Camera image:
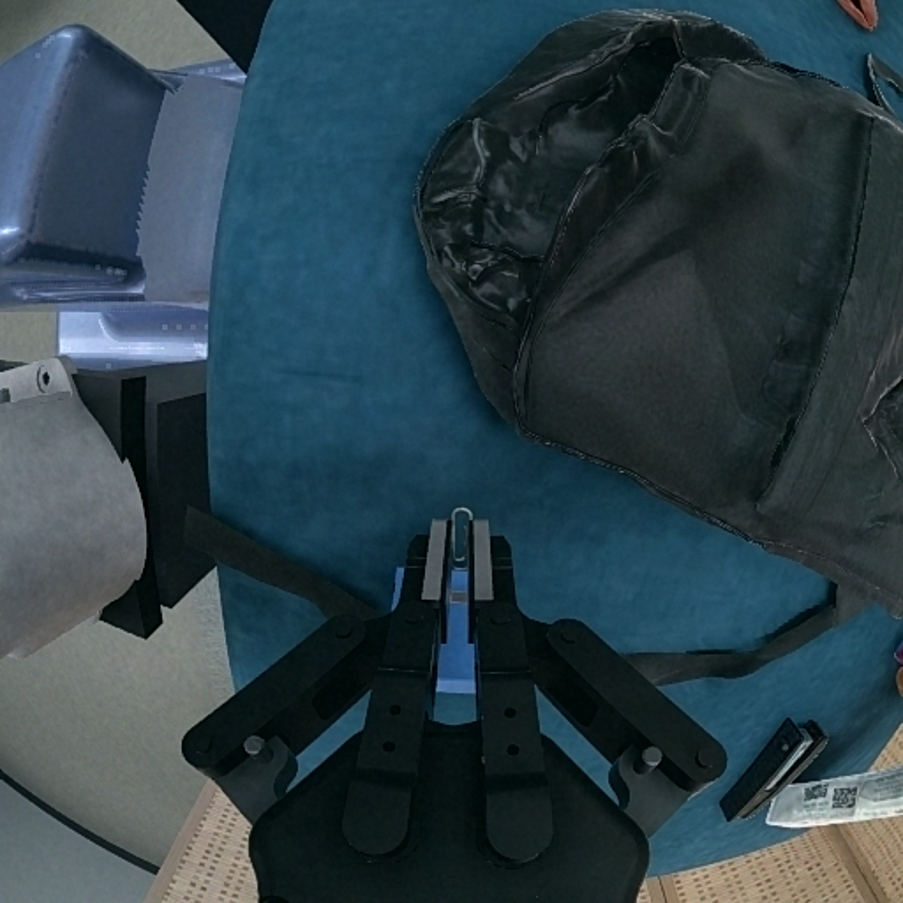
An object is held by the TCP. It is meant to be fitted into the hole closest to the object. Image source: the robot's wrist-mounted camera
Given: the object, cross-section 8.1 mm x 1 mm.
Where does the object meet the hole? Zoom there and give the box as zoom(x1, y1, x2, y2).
zoom(370, 480, 550, 660)
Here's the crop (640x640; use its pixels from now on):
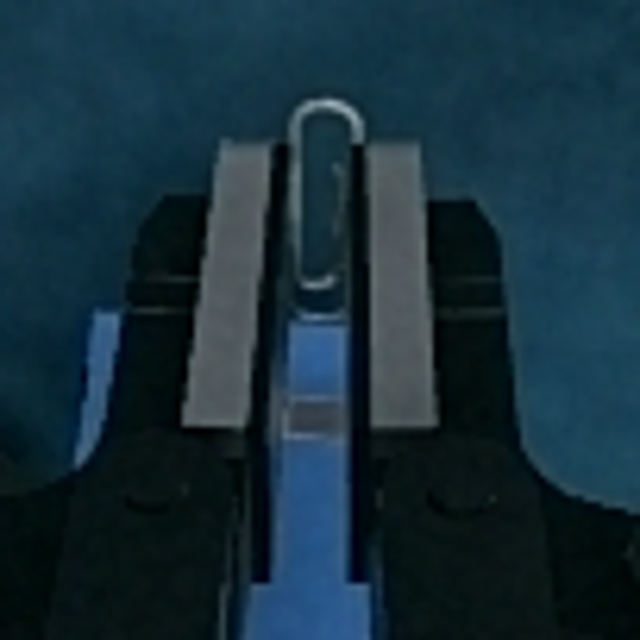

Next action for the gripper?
Tilt the object's tail end 14° towards the camera, pivoting on its leading end. Move the object 2.2 mm right and 1.9 mm away from the camera. Then guide it straight in.
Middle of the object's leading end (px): (319, 321)
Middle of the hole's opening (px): (332, 419)
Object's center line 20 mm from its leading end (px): (321, 180)
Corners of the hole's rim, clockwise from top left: (285, 399), (382, 404), (381, 439), (282, 434)
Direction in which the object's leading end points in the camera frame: [0.01, 0.85, 0.52]
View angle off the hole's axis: 25°
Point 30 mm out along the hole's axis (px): (342, 297)
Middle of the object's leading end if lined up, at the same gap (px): (341, 306)
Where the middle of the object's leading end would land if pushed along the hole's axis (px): (313, 432)
